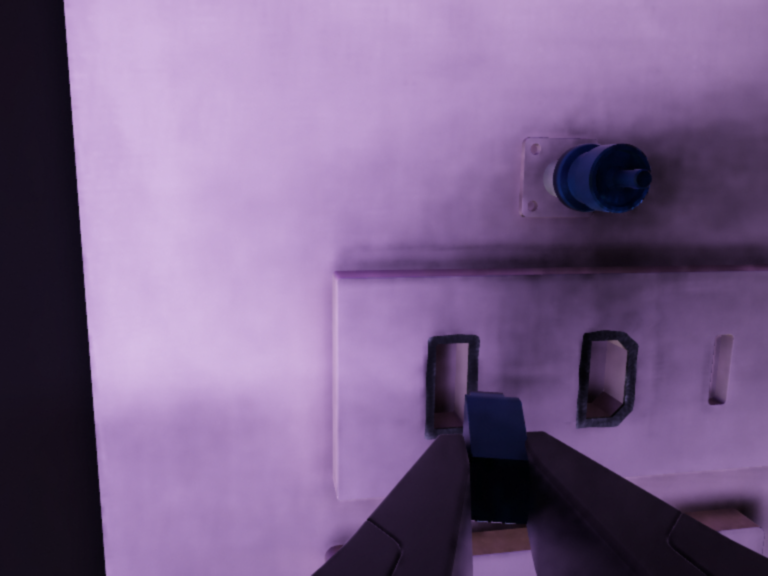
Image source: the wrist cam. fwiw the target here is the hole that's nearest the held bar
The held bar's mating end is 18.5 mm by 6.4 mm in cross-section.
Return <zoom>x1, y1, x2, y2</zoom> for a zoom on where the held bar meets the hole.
<zoom>340, 220, 670, 550</zoom>
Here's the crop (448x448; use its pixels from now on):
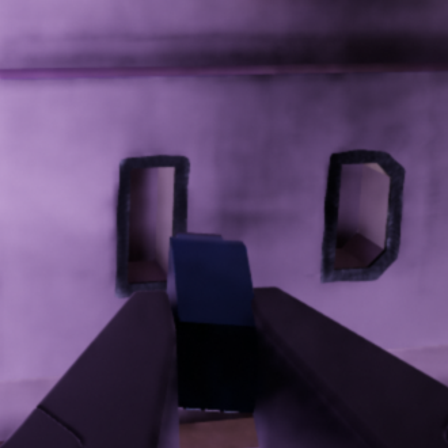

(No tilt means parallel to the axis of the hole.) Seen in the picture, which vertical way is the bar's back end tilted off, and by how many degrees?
Up, 7°

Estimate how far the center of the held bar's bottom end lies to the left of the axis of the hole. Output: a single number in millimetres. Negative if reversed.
-0.8

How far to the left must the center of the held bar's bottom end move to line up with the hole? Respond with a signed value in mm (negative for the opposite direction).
0.8

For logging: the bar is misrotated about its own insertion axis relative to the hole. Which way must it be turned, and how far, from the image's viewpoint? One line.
counterclockwise 2 degrees

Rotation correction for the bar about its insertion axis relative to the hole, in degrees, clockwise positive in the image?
-2

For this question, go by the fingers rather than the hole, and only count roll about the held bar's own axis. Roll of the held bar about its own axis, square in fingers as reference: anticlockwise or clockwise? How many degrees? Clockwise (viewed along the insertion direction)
6 deg clockwise

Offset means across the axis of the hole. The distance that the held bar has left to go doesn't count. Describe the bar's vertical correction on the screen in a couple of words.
Move it up

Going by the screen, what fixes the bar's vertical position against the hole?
Bring it higher

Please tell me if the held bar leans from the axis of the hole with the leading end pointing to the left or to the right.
right

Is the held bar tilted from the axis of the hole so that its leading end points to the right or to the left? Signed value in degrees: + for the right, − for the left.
14
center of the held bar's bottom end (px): (194, 298)
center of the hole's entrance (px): (151, 226)
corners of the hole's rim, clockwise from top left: (130, 167), (176, 166), (172, 282), (126, 284)
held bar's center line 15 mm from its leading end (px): (206, 334)
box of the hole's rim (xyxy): [126, 166, 176, 284]
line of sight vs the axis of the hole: 25 deg
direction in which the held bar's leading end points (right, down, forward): [0.06, -0.06, 1.00]

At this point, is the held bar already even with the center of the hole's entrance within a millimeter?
no
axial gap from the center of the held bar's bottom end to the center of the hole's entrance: 18.5 mm
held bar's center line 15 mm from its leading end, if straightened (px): (234, 348)
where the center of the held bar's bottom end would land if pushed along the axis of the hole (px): (155, 250)
